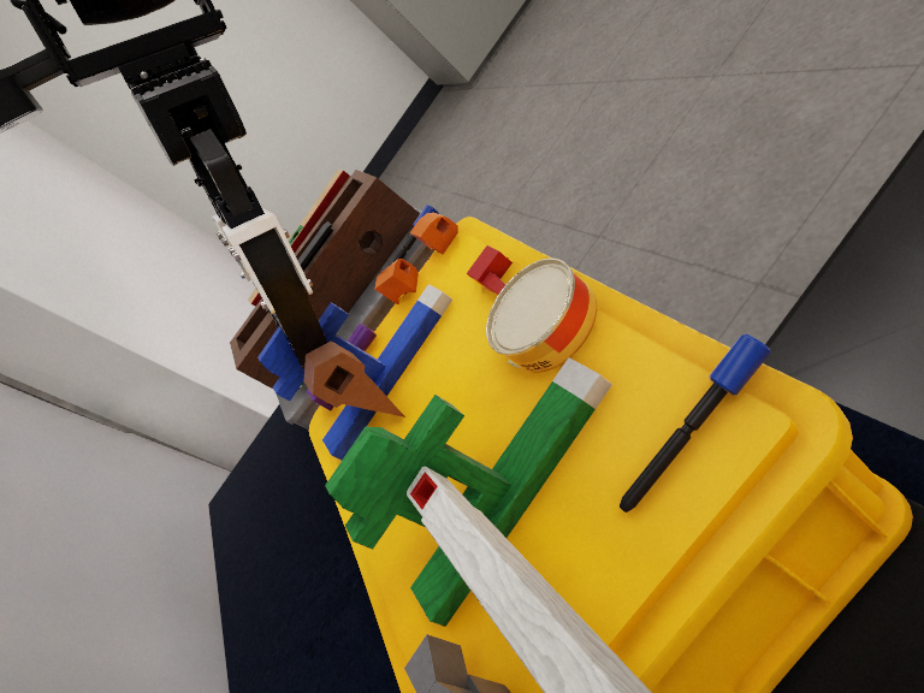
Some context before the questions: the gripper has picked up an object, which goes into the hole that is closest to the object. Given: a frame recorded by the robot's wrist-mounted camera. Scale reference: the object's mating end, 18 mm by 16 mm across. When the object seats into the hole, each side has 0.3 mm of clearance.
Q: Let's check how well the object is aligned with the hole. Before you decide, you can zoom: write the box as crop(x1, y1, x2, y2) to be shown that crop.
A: crop(260, 320, 530, 590)
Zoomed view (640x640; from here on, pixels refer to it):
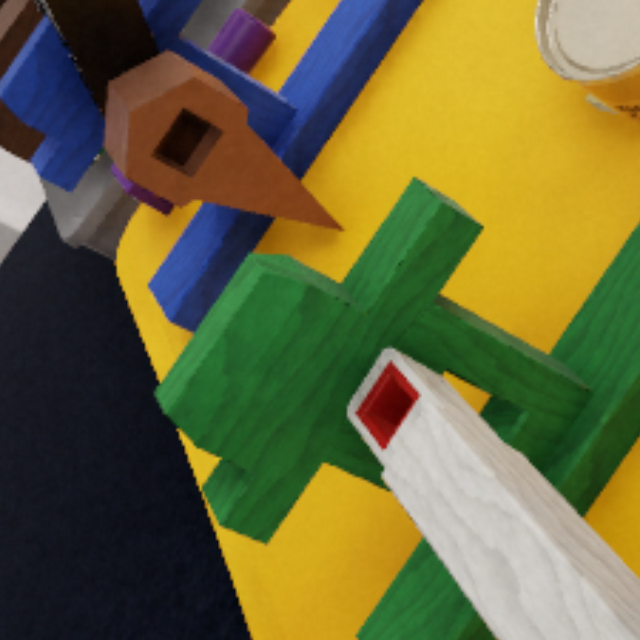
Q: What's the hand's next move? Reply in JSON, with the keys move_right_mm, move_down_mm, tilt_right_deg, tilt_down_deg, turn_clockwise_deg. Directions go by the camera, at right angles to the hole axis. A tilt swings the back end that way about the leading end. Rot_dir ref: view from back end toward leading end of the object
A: {"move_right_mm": -0.5, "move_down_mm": 0.2, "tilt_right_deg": 4, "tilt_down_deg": 7, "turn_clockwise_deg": -1}
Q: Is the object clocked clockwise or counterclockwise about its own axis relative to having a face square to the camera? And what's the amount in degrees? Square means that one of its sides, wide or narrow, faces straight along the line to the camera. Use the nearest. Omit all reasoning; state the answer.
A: counterclockwise, 18.1°
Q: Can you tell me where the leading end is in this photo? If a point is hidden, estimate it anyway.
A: (388, 387)
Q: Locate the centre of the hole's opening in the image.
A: (187, 143)
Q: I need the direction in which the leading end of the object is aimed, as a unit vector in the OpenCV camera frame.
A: [-0.37, -0.19, 0.91]
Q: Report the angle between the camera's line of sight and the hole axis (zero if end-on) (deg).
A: 25.4°
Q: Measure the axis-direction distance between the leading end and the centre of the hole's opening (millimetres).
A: 167.0 mm
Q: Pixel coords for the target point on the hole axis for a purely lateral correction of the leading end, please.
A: (386, 389)
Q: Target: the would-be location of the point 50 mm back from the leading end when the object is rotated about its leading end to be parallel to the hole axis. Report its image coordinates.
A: (486, 507)
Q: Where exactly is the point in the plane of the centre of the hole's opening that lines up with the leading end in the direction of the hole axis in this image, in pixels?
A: (189, 142)
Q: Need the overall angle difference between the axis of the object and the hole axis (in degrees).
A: 7.6°
